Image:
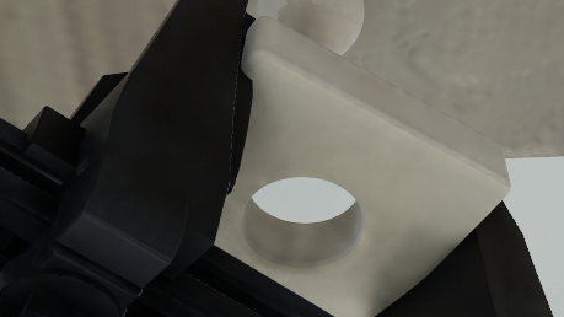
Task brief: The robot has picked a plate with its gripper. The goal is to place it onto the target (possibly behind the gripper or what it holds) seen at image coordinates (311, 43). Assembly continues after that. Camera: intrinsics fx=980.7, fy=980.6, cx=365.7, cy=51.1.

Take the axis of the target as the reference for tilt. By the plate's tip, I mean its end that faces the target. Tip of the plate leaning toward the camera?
No
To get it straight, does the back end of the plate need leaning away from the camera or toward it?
Away from the camera
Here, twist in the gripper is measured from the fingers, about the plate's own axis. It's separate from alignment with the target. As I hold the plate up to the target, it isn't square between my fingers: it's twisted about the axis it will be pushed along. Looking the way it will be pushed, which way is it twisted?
Counterclockwise
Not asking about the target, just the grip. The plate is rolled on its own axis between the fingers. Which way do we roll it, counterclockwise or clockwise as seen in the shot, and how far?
Clockwise, 9°
